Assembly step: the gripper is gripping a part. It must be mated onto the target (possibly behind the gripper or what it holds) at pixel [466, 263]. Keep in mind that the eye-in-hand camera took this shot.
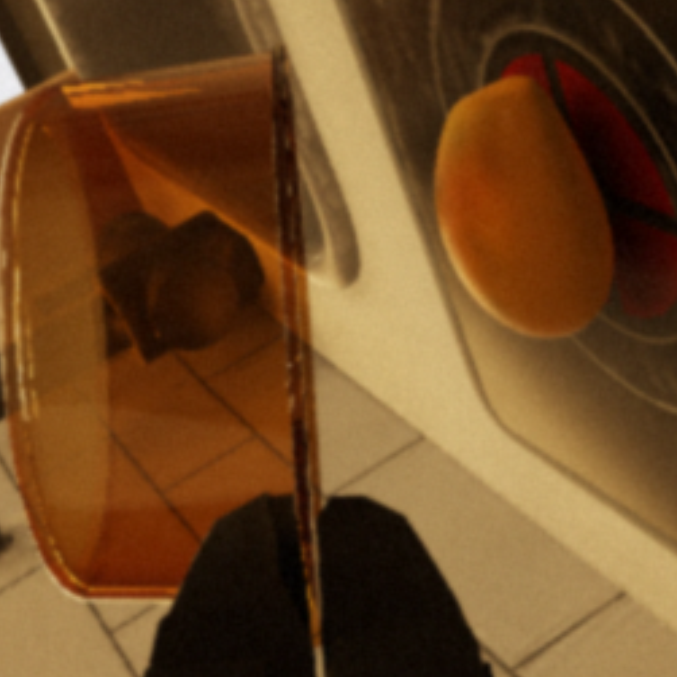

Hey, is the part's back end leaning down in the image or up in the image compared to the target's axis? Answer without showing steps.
Up

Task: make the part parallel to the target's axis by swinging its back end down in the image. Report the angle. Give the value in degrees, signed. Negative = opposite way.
26.6

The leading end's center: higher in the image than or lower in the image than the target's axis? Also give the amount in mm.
Higher, 4.2 mm

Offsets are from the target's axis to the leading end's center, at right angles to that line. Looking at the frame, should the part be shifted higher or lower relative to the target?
Lower

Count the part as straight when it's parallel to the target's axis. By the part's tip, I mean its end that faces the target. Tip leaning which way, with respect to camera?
Toward the camera.

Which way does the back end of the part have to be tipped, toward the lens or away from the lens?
Toward the lens

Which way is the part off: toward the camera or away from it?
Toward the camera, 13.3 mm.
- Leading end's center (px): [306, 328]
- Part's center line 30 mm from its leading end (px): [110, 341]
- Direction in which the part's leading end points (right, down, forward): [1.00, -0.07, 0.00]
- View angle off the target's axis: 69.5°
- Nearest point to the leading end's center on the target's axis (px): [303, 360]
